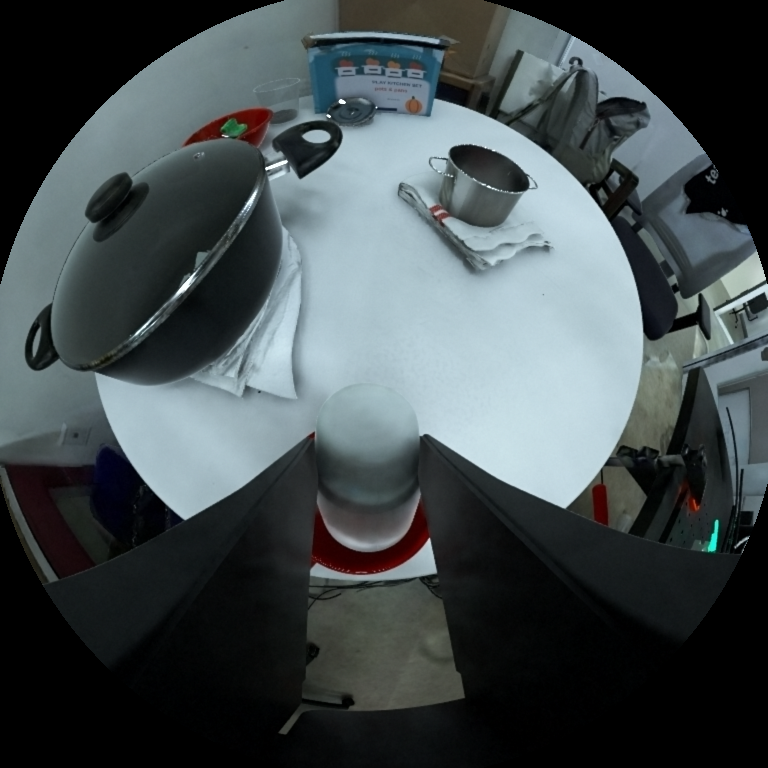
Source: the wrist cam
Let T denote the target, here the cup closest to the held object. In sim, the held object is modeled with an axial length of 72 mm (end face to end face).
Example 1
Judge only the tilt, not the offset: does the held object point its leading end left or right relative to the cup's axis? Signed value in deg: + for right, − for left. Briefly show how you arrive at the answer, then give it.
Leading end at (367, 507)
50 mm back along its center line: (368, 470)
If it were straight, that would be at (370, 543)
The difference has a component of 1.4 px left
At about 3.18 px/mm, that's 1.4 / 3.18 = 0.4 mm
Its back end leans asin(0.4 / 50) = 0° that way
=> 0
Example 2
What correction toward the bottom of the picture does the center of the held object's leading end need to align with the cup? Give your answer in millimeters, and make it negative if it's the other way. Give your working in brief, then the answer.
Leading end at (367, 507), cup at (359, 502)
Gap along the axis ≈ 16.0 mm
Pushed straight in, it lands at (367, 500)
Its miss has a component of 2.3 px toward the top of the picture
Scale that way ≈ 1.74 px/mm
Offset = 2.3 / 1.74 = 1.3 mm
=> 1.3
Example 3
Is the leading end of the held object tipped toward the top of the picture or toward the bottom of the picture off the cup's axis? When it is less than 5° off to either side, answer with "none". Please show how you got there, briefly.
Leading end at (367, 507)
50 mm back along its center line: (368, 470)
If it were straight, that would be at (370, 543)
The difference has a component of 69.5 px toward the top of the picture
At about 2.99 px/mm, that's 69.5 / 2.99 = 23.2 mm
Its back end leans asin(23.2 / 50) = 28° that way, so its leading end points toward the bottom of the picture
=> Down
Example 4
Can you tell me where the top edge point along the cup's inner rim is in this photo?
(359, 427)
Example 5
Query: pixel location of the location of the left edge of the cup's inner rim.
(285, 498)
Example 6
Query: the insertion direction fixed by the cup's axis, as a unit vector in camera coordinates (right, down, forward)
[-0.07, 0.21, 0.98]
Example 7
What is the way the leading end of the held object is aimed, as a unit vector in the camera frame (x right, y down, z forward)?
[-0.06, 0.64, 0.77]
